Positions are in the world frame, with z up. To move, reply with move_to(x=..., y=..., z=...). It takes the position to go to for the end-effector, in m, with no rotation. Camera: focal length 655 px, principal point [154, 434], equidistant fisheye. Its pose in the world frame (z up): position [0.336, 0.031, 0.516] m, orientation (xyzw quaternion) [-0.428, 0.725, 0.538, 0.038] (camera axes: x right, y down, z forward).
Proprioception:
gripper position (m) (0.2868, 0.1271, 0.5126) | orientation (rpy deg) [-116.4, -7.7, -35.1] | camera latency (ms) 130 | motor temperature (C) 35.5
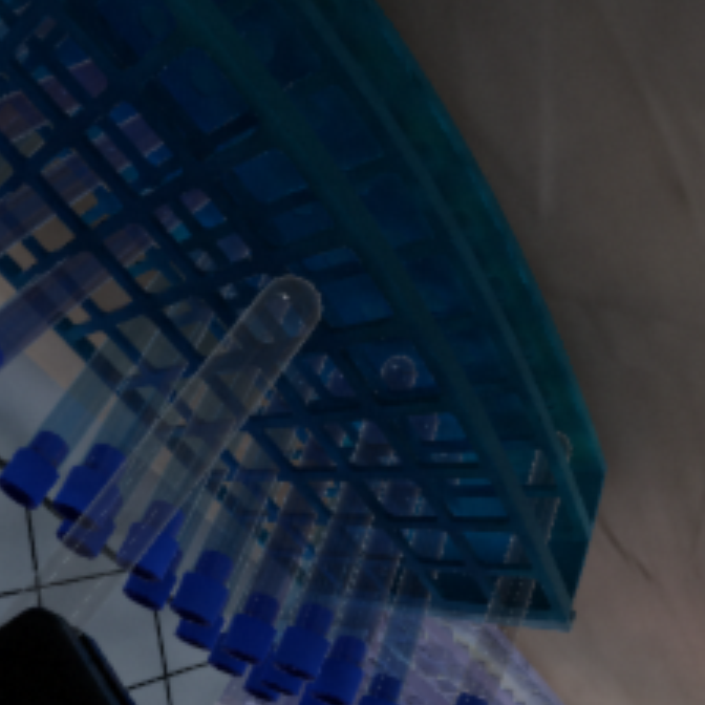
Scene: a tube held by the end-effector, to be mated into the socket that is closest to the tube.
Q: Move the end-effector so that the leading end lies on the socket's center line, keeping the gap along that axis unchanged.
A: move_to(x=0.2799, y=0.1267, z=0.5126)
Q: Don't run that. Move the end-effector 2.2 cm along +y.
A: move_to(x=0.2868, y=0.1491, z=0.5126)
